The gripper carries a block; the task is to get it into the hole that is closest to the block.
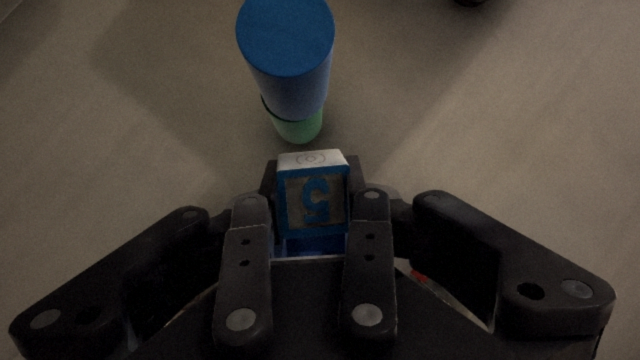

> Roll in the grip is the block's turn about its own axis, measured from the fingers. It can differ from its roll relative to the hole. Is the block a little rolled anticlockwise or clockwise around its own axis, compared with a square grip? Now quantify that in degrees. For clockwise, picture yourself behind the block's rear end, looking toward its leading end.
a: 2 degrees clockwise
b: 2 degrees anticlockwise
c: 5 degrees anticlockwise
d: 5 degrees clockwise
c
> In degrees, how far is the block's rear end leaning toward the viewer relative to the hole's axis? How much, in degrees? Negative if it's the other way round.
-13
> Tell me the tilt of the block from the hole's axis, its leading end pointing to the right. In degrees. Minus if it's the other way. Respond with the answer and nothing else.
+3
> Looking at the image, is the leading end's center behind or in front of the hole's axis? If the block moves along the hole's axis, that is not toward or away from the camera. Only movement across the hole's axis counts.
In front
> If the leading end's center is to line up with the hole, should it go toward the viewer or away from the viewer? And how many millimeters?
Away, 2.6 mm
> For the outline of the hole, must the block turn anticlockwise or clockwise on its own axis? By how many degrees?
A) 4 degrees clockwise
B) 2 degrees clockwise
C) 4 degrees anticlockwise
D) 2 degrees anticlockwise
A
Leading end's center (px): (315, 222)
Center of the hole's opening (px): (315, 244)
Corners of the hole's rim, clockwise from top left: (284, 225), (345, 223), (351, 266), (280, 268)
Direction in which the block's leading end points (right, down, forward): [0.07, 0.95, 0.30]
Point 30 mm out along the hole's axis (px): (313, 190)
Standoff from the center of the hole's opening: 14.9 mm
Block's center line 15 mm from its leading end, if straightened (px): (314, 194)
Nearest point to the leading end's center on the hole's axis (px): (314, 218)
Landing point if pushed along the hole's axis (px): (316, 247)
